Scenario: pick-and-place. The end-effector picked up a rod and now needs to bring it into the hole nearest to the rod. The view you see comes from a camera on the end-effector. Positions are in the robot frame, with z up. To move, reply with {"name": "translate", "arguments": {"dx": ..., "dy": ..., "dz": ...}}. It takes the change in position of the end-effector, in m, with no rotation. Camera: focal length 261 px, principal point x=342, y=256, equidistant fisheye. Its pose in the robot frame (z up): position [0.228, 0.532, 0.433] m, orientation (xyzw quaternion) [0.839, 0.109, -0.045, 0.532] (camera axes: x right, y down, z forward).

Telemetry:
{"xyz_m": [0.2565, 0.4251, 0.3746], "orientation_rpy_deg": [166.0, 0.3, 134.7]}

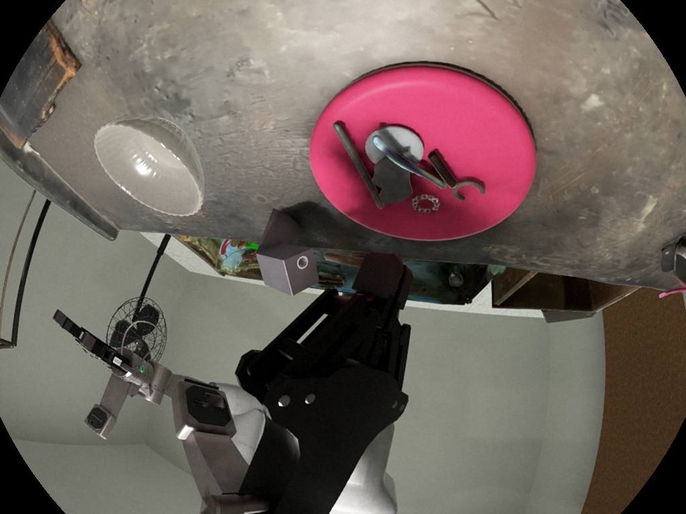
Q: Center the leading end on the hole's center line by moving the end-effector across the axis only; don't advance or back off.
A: {"name": "translate", "arguments": {"dx": -0.0018, "dy": -0.0010, "dz": 0.0070}}
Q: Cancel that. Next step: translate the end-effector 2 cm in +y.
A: {"name": "translate", "arguments": {"dx": 0.0000, "dy": 0.0200, "dz": 0.0000}}
